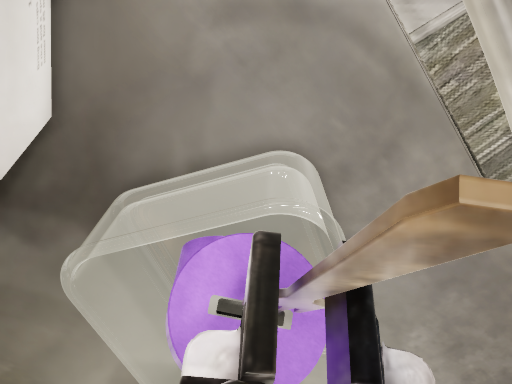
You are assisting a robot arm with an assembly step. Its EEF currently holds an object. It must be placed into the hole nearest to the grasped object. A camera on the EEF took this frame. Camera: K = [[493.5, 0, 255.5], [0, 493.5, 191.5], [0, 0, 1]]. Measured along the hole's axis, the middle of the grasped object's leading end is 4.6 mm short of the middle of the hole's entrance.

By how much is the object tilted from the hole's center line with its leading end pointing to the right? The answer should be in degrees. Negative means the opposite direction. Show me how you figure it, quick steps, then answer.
Leading end at (271, 305)
50 mm back along its center line: (292, 296)
If it were straight, that would be at (305, 285)
The difference has a component of 13.2 px to the left
At about 3.03 px/mm, that's 13.2 / 3.03 = 4.4 mm
Its rear end leans asin(4.4 / 50) = 5° that way, so its leading end points to the right
So: 5
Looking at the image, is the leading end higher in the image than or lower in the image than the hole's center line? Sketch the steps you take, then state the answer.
Leading end at (271, 305), hole at (251, 312)
Gap along the axis ≈ 4.6 mm
Pushed straight in, it lands at (269, 307)
Its miss has a component of 5.5 px toward the top of the picture
Scale that way ≈ 2.43 px/mm
Offset = 5.5 / 2.43 = 2.3 mm
So: Higher
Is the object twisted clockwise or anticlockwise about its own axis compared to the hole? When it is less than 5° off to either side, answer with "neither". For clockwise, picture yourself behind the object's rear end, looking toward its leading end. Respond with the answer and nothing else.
neither
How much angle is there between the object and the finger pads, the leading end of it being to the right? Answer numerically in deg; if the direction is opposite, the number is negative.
-1
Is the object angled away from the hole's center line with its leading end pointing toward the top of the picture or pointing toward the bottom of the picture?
Up
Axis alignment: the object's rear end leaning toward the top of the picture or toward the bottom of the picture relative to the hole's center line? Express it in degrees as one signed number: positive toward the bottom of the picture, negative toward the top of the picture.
4
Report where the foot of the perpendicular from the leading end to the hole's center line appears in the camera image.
(253, 310)
